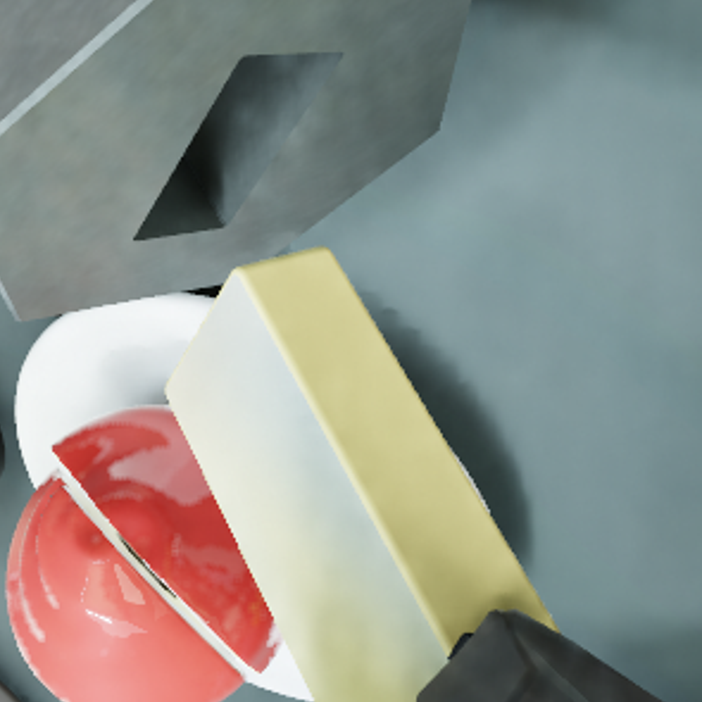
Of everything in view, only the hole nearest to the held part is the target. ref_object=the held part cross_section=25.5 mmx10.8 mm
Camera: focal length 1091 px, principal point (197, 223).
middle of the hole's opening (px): (233, 151)
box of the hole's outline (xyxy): [131, 51, 346, 241]
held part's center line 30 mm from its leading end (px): (382, 586)
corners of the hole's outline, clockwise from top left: (241, 55), (346, 51), (226, 227), (131, 241)
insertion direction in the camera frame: [-0.43, -0.78, 0.45]
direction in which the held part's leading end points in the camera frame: [-0.43, -0.79, 0.44]

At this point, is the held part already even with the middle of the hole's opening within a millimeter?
no
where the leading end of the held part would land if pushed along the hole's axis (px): (191, 233)

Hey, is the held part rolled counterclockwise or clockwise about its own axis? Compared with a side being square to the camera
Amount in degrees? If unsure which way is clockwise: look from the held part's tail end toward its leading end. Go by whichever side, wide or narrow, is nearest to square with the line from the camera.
clockwise, 32°

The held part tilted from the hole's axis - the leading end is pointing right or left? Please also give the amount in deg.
right, 1°

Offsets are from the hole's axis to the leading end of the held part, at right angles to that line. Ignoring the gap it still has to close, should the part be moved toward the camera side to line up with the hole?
Yes

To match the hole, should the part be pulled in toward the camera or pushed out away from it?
Pulled in

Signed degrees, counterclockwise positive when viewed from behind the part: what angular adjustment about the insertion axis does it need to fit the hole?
-7

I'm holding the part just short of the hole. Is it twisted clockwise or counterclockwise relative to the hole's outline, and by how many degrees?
Counterclockwise, 7 degrees.
